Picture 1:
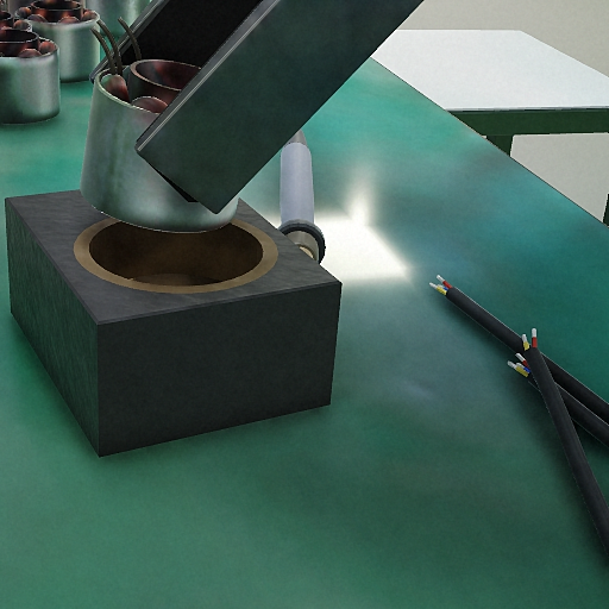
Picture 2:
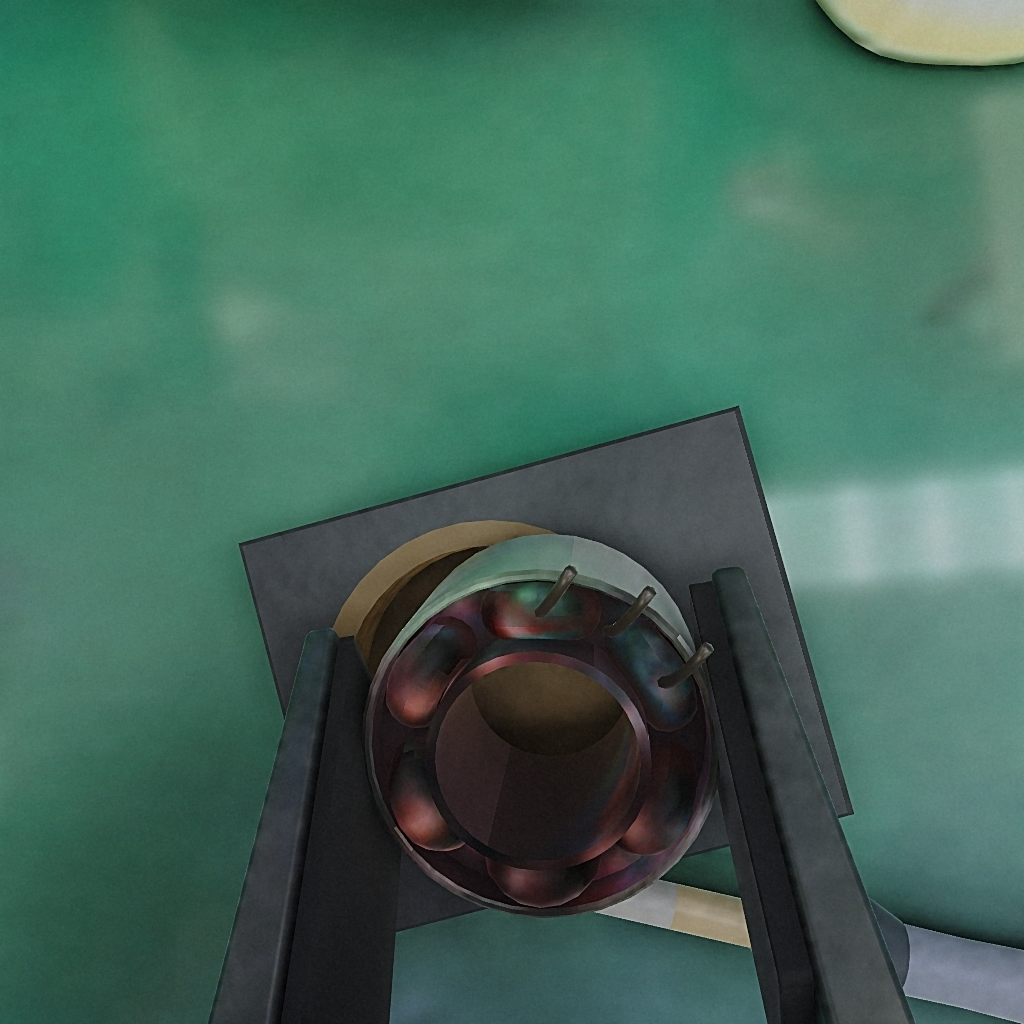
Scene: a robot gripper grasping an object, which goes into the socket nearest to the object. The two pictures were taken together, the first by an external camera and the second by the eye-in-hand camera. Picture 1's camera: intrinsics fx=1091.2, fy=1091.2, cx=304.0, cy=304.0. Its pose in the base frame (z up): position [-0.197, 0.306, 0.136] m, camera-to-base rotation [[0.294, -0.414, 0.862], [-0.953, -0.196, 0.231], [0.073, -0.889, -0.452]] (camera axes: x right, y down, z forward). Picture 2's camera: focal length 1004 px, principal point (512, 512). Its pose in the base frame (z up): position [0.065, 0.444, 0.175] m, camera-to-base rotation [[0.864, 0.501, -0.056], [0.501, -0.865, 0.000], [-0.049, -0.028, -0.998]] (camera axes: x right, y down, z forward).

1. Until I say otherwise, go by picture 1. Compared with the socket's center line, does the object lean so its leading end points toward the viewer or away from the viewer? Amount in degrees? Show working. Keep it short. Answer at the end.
Leading end at (158, 199)
30 mm back along its center line: (175, 100)
If it were straight, that would be at (159, 97)
The difference has a component of 0.5 px toward the viewer
At about 1.05 px/mm, that's 0.5 / 1.05 = 0.5 mm
Its rear end leans asin(0.5 / 30) = 1° that way, so its leading end points away from the viewer
Final answer: away, 1 degree
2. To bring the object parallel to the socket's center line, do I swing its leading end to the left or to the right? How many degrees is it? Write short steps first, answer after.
Leading end at (158, 199)
30 mm back along its center line: (175, 100)
If it were straight, that would be at (159, 97)
The difference has a component of 16.1 px to the right
At about 3.65 px/mm, that's 16.1 / 3.65 = 4.4 mm
Its rear end leans asin(4.4 / 30) = 8° that way, so its leading end points to the left
Final answer: right, 8 degrees
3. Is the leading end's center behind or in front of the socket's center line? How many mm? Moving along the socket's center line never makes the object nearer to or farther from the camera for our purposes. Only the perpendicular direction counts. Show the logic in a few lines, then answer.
Leading end at (158, 199), socket at (177, 247)
Gap along the axis ≈ 11.0 mm
Pushed straight in, it lands at (157, 234)
Its miss has a component of 13.3 px away from the viewer
Scale that way ≈ 1.4 px/mm
Offset = 13.3 / 1.4 = 9.5 mm
Final answer: behind, 9.5 mm
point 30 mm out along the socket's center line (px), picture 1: (179, 147)
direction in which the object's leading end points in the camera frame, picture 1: [-0.22, 0.87, 0.44]
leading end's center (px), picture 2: (550, 676)
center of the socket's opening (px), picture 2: (490, 693)
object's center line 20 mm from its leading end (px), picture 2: (544, 717)
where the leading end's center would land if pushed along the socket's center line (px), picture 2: (551, 667)
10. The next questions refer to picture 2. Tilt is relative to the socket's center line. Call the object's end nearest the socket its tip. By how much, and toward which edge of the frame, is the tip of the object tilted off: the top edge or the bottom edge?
8° toward the top edge
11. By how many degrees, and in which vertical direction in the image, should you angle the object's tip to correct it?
8° down
